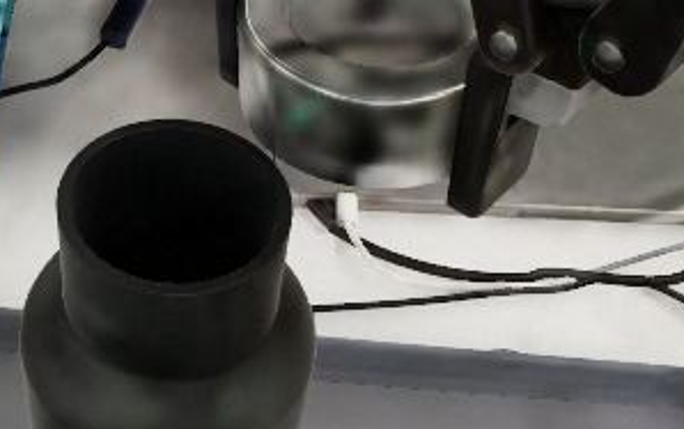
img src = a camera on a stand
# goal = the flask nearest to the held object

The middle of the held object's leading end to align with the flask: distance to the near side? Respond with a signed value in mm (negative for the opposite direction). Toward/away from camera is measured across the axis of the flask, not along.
24.4
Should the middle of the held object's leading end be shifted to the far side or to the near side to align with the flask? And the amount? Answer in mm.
near side, 24.4 mm
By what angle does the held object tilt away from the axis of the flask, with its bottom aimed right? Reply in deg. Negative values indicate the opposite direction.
6.3
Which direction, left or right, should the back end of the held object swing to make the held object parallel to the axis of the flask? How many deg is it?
right, 6.3°
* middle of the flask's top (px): x=175, y=201
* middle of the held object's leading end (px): x=376, y=95
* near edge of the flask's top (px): x=156, y=294
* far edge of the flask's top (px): x=192, y=118
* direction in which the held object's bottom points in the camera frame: [0.01, 0.60, 0.80]
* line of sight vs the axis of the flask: 42.5°
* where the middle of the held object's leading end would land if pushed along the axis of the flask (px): x=364, y=145
